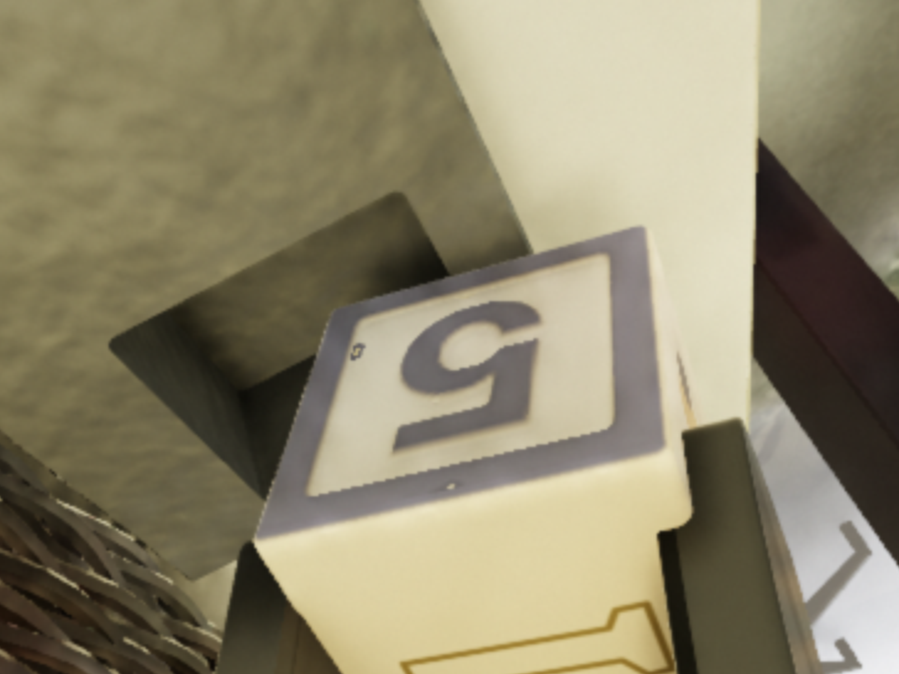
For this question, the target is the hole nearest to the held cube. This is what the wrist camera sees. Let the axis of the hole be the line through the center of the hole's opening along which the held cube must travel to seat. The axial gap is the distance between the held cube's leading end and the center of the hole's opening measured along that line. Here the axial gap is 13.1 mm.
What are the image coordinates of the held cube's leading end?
[535, 395]
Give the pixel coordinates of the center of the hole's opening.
[326, 363]
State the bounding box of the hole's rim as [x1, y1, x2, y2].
[102, 187, 509, 503]
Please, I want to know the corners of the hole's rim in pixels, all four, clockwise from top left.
[102, 343], [400, 187], [509, 380], [266, 503]
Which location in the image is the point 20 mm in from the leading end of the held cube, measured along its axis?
[527, 544]
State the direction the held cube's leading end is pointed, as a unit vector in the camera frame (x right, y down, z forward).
[0.07, -0.58, 0.81]
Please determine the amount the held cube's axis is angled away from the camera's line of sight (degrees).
37 degrees
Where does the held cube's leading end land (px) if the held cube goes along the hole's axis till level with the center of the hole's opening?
[491, 306]
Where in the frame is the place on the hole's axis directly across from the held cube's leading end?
[356, 459]
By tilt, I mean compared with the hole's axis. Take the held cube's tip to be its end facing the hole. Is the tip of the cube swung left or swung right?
It's swung right.
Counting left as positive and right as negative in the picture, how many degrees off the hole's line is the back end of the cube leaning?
19°
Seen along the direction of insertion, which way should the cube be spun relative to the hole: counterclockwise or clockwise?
It should be spun counterclockwise.
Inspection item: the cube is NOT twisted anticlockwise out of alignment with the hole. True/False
True
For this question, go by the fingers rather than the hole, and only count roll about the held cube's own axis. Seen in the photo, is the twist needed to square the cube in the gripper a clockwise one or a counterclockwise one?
It's a counterclockwise twist.
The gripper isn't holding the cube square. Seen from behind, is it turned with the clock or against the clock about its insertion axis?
It's turned with the clock.
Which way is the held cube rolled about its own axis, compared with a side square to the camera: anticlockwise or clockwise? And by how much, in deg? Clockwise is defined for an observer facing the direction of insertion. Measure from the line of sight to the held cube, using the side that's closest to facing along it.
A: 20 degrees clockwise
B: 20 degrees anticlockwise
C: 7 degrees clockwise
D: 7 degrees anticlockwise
B
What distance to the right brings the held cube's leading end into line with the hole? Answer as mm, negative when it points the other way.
-18.0
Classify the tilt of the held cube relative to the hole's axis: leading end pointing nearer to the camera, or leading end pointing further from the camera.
further
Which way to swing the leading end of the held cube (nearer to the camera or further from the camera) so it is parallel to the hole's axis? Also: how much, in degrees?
nearer, 16 degrees
